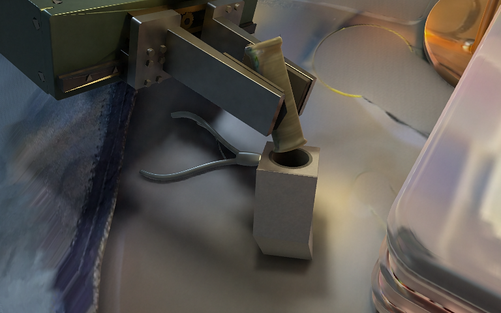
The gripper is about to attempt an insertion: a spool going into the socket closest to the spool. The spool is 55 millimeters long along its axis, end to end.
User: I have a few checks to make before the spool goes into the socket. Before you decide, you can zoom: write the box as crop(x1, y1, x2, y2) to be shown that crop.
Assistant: crop(190, 0, 410, 220)
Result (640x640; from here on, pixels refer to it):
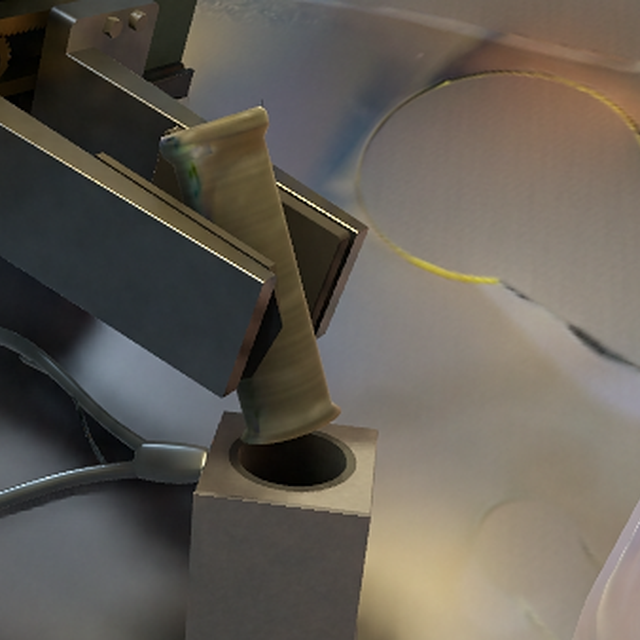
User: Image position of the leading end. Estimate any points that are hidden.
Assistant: [291, 423]
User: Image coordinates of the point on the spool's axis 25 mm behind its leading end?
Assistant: [253, 291]
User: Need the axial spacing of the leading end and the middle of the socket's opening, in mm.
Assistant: 8 mm
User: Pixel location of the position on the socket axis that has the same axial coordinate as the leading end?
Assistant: [296, 417]
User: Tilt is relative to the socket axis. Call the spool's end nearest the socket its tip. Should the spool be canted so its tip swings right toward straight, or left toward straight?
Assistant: Left
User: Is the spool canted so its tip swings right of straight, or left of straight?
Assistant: Right
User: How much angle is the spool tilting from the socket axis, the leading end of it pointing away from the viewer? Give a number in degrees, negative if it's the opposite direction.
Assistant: -10
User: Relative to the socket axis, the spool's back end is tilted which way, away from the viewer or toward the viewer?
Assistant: away
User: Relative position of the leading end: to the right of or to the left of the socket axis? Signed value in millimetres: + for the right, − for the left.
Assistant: -1
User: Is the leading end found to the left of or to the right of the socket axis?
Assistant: left
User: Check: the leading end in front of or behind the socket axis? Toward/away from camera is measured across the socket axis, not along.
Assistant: in front
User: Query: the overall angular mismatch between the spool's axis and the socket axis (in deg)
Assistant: 23°
